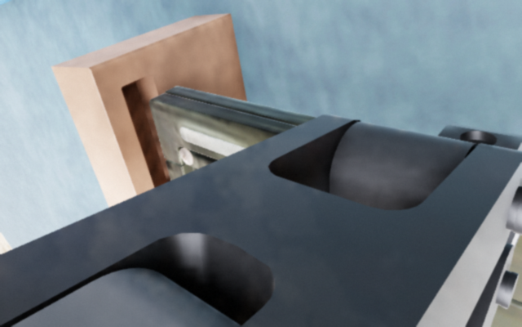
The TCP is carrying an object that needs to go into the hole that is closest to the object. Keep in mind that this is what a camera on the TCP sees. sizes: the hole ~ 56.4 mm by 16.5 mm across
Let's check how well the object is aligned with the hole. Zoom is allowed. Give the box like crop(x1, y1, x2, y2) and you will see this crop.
crop(30, 30, 300, 300)
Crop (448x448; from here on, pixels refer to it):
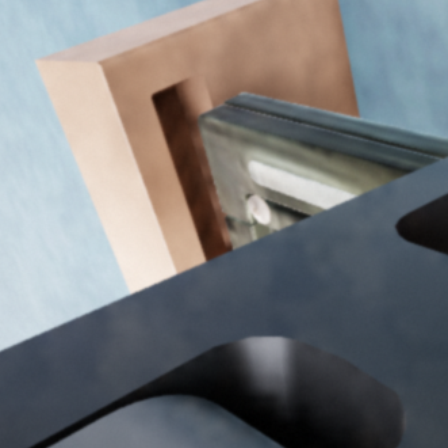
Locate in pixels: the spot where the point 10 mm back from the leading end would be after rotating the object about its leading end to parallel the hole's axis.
(273, 206)
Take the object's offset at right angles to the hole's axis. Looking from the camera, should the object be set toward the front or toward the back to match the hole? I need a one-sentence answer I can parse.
It should be set toward the front.
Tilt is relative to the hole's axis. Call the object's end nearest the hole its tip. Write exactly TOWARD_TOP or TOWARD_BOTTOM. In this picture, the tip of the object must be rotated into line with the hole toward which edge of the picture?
TOWARD_BOTTOM
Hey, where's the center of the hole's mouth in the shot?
(210, 188)
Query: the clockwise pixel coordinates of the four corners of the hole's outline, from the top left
(150, 95), (202, 71), (258, 263), (217, 295)
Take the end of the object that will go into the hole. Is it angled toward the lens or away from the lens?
Away from the lens
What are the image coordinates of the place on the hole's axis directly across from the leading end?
(224, 190)
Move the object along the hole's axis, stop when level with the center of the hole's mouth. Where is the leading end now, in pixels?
(231, 198)
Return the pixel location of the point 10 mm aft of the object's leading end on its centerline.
(270, 210)
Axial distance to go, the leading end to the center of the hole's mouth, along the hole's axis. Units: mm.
5.3 mm
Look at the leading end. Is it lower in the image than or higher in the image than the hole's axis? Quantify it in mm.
lower, 1.6 mm
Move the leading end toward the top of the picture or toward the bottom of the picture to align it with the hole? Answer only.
up
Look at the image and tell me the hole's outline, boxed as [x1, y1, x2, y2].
[150, 71, 258, 295]
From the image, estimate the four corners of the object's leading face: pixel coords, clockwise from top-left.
(193, 113), (243, 90), (287, 271), (246, 300)
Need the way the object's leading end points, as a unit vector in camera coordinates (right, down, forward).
[-0.76, -0.26, 0.60]
